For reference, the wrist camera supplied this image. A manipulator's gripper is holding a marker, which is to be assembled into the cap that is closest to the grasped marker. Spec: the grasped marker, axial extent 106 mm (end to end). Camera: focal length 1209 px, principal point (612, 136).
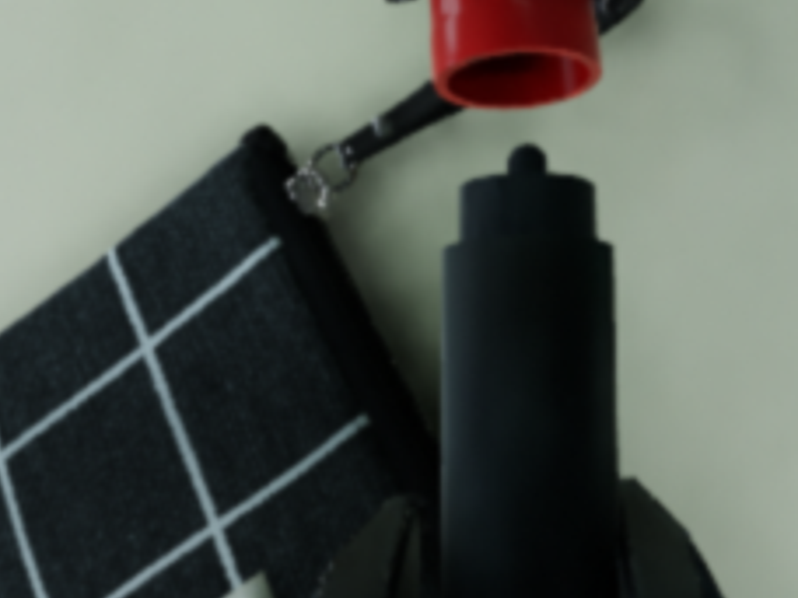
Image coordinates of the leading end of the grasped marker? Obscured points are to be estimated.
(526, 144)
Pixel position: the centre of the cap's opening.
(518, 80)
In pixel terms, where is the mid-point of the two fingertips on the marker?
(532, 488)
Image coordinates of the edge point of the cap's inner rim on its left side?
(445, 86)
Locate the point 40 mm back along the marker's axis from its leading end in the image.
(531, 513)
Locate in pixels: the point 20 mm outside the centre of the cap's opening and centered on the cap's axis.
(533, 249)
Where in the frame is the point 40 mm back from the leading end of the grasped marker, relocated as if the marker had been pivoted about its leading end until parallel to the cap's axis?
(559, 511)
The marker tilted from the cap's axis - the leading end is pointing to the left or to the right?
Right
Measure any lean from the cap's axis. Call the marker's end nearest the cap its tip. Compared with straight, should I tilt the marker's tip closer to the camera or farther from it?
Farther from the camera.
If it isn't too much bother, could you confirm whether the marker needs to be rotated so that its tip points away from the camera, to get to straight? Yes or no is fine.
Yes
